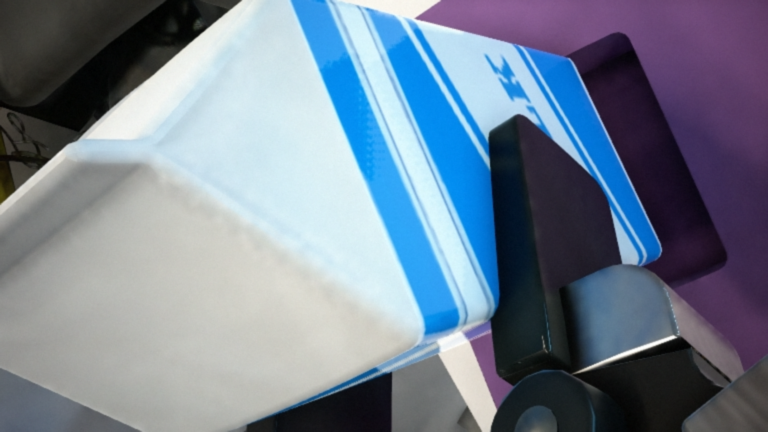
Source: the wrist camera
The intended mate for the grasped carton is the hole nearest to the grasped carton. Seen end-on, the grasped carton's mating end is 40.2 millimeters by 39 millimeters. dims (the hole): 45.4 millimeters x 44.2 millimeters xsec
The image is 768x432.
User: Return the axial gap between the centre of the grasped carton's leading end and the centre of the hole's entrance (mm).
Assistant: 1.9
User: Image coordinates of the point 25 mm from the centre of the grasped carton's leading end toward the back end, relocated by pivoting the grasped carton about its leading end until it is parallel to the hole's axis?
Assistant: x=463, y=211
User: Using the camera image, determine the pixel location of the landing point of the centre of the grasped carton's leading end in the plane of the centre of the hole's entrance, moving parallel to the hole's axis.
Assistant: x=533, y=197
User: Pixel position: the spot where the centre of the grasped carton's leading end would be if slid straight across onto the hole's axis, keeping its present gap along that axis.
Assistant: x=559, y=195
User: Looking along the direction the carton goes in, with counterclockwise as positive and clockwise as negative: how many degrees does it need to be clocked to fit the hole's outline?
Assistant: -2°
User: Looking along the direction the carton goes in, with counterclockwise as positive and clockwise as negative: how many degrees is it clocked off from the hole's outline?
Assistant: 2°
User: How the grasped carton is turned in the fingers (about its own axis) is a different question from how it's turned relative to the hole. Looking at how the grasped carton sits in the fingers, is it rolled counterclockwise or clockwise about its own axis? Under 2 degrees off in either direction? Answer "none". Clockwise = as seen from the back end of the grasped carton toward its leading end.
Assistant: none
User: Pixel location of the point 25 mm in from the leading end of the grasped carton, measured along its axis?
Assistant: x=462, y=205
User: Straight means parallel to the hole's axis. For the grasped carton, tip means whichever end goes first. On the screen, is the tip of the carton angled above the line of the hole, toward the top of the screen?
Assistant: No
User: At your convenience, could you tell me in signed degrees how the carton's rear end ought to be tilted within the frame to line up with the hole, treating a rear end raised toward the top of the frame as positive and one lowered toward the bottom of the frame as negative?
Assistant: -2°
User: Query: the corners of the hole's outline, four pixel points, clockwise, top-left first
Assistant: x=424, y=134, x=622, y=23, x=734, y=269, x=511, y=346
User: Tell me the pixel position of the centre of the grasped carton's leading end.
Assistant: x=528, y=198
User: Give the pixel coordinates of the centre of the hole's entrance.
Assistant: x=563, y=194
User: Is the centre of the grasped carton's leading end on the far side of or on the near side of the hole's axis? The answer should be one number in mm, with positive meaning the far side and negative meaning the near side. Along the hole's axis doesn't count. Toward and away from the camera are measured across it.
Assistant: +6.0
